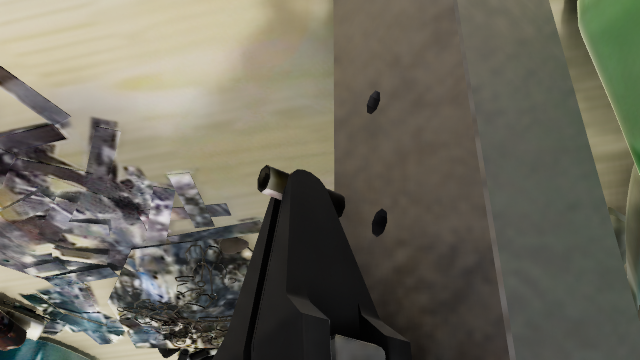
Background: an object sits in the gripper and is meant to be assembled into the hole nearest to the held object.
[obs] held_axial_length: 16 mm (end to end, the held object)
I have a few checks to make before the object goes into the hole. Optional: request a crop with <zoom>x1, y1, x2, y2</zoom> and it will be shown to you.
<zoom>240, 40, 490, 290</zoom>
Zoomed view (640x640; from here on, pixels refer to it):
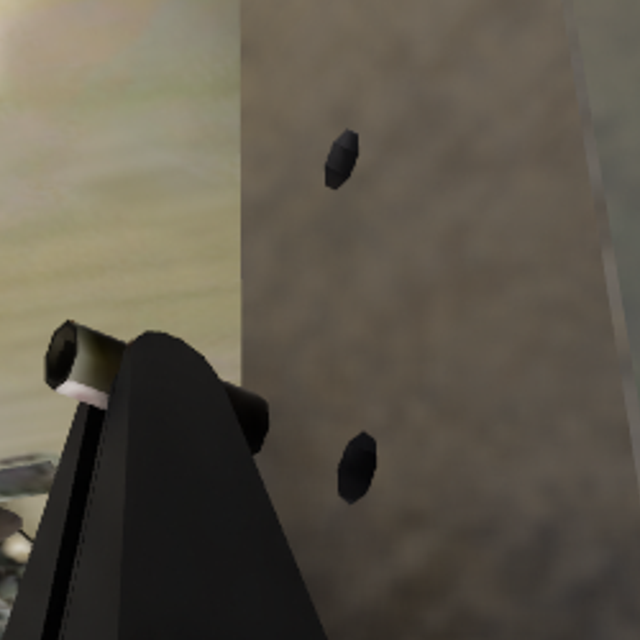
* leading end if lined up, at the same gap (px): [236, 420]
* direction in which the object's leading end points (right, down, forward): [0.80, 0.32, 0.51]
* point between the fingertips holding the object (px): [150, 327]
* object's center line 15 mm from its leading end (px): [78, 361]
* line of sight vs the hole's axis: 58 degrees
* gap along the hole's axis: 11 mm
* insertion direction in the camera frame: [0.83, 0.34, 0.44]
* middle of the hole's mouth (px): [356, 467]
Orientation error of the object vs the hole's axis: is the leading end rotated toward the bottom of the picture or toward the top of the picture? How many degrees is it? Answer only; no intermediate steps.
0 degrees
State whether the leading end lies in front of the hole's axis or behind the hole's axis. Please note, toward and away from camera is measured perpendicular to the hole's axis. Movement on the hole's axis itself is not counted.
in front
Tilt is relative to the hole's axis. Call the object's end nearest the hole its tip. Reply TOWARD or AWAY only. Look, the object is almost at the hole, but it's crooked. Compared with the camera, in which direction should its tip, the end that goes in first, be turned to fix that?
TOWARD
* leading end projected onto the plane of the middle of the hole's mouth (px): [373, 474]
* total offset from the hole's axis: 3 mm
